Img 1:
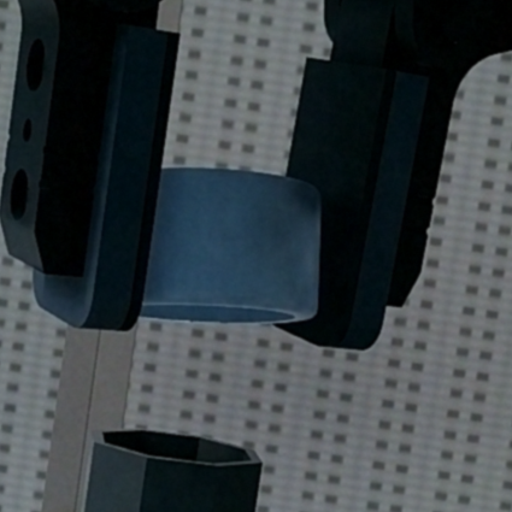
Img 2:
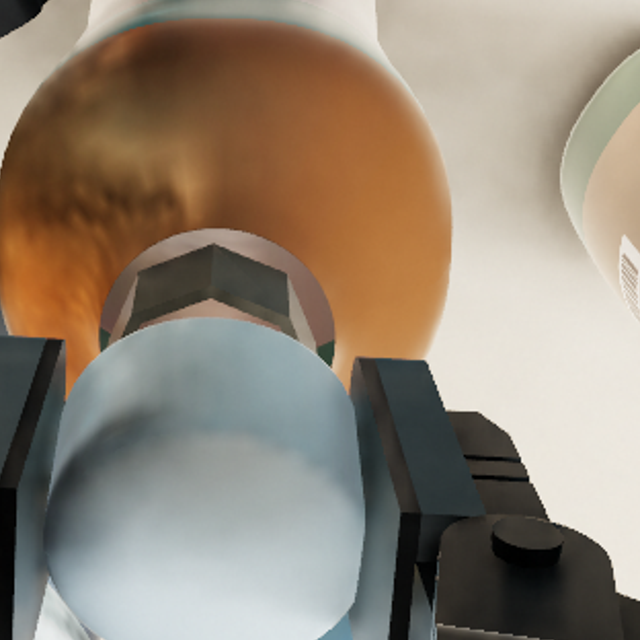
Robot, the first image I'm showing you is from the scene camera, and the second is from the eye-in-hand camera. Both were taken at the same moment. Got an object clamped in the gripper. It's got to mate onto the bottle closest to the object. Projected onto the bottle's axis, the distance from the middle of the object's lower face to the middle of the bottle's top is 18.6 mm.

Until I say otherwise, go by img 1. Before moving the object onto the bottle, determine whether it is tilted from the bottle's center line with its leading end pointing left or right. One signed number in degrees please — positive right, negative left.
6
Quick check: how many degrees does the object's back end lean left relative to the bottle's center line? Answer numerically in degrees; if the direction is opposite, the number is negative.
6
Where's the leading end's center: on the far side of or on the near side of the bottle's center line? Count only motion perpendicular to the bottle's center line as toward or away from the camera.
Near side
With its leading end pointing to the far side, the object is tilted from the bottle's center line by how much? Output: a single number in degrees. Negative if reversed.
-11
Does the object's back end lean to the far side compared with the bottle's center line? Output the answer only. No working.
Yes
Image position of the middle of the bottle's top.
(176,445)
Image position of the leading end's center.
(205,314)
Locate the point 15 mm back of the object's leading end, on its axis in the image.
(210,201)
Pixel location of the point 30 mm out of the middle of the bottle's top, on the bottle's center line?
(208,225)
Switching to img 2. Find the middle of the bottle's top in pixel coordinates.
(209,388)
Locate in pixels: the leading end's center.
(209,436)
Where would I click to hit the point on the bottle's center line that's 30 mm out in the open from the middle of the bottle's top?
(202,526)
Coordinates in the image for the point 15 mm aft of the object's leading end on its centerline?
(206,541)
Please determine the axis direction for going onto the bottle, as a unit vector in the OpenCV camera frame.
[0.05, -0.31, 0.95]
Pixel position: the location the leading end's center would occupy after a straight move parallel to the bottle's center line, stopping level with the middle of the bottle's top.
(212,359)
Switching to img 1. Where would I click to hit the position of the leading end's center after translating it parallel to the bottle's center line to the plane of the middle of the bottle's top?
(185,451)
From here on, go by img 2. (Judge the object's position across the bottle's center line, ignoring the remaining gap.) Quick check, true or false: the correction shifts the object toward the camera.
False
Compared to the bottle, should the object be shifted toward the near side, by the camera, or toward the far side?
Toward the far side, 3.5 mm.
